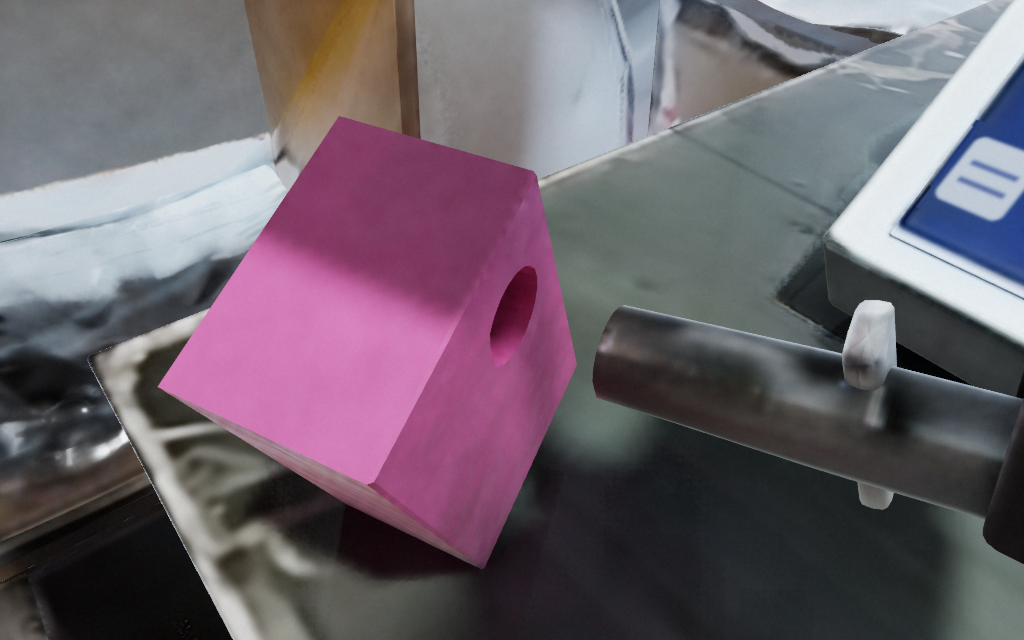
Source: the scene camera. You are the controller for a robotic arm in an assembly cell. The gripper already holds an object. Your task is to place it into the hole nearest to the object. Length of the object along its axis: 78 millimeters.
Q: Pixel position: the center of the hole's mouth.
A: (513,316)
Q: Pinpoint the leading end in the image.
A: (611,351)
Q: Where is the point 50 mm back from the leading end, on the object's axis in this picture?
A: (954,445)
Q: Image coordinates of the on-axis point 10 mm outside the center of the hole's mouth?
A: (567,335)
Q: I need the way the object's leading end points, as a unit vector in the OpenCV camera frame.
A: [-0.86, -0.23, 0.46]
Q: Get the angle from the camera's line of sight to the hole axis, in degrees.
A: 72°
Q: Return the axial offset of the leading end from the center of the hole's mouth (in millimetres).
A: 18.0 mm
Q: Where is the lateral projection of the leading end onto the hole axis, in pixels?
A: (611,351)
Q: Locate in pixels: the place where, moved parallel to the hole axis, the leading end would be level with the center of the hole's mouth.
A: (513,316)
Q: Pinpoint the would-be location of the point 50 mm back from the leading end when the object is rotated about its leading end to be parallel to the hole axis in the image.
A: (937,467)
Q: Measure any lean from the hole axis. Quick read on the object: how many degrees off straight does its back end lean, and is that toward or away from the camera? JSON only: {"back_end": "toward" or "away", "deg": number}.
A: {"back_end": "toward", "deg": 9}
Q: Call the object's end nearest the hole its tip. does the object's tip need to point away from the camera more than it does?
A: no
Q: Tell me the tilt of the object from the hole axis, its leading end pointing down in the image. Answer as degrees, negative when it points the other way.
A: +4
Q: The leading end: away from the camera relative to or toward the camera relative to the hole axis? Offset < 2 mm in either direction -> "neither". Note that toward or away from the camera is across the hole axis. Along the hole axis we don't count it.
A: neither
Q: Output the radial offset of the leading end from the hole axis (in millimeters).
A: 0.4 mm
